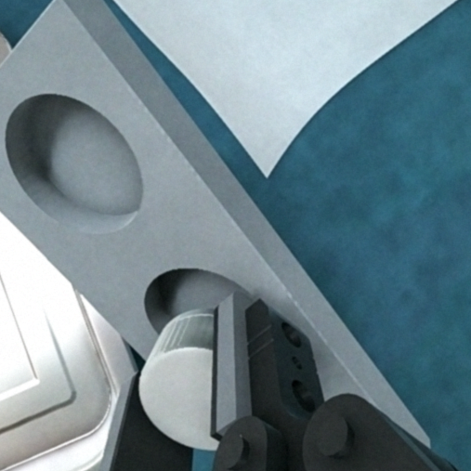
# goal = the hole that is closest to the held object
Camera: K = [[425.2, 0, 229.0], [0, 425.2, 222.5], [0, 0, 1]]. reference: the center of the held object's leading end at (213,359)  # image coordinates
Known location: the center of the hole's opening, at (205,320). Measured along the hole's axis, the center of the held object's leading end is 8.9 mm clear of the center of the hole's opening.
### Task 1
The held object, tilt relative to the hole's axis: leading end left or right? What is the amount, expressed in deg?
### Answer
2° left
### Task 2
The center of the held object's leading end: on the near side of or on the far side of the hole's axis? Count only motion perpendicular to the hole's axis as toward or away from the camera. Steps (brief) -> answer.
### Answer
Leading end at (213,359), hole at (205,320)
Gap along the axis ≈ 8.9 mm
Pushed straight in, it lands at (223,335)
Its miss has a component of 6.1 px to the far side
Scale that way ≈ 2.25 px/mm
Offset = 6.1 / 2.25 = 2.7 mm
So: far side
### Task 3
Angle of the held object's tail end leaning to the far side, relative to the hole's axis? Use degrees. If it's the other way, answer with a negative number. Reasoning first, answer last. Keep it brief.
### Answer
Leading end at (213,359)
10 mm back along its center line: (206,384)
If it were straight, that would be at (201,389)
The difference has a component of 5.6 px to the near side
At about 2.24 px/mm, that's 5.6 / 2.24 = 2.5 mm
Its tail end leans asin(2.5 / 10) = 14° that way, so its leading end points to the far side
So: -14
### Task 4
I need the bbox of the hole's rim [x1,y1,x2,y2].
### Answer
[144, 268, 270, 366]
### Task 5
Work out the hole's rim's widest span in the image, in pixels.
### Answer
133
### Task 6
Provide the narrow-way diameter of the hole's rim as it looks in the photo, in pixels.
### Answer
88
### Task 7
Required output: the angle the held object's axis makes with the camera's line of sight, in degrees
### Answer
40
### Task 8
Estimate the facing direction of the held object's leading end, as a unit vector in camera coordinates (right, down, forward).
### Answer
[0.17, -0.34, 0.93]
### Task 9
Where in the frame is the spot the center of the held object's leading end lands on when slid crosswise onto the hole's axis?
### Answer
(194,343)
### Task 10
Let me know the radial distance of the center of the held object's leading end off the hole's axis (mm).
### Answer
7.1
